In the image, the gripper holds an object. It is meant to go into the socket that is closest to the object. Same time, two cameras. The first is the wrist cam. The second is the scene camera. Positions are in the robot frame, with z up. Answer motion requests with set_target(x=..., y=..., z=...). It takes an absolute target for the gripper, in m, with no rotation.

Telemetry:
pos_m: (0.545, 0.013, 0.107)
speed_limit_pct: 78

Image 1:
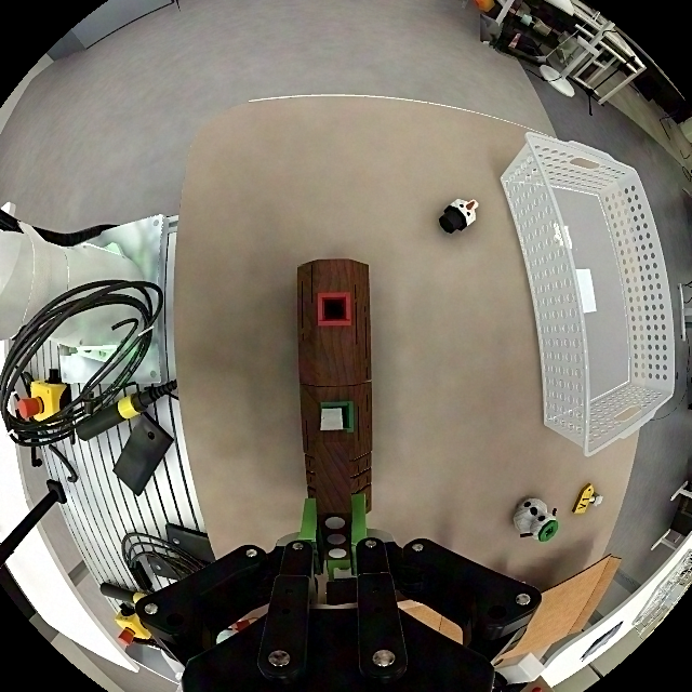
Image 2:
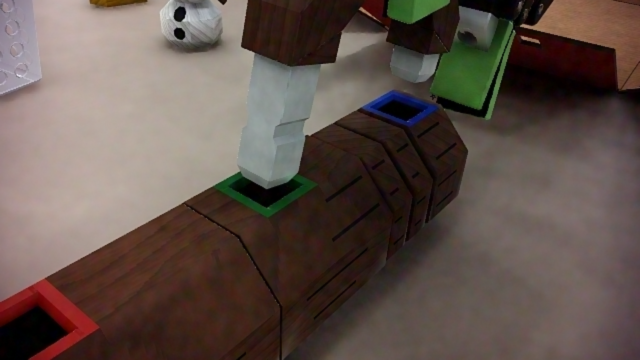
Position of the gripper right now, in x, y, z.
(0.545, 0.013, 0.107)
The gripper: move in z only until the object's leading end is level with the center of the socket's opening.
set_target(x=0.545, y=0.013, z=0.102)
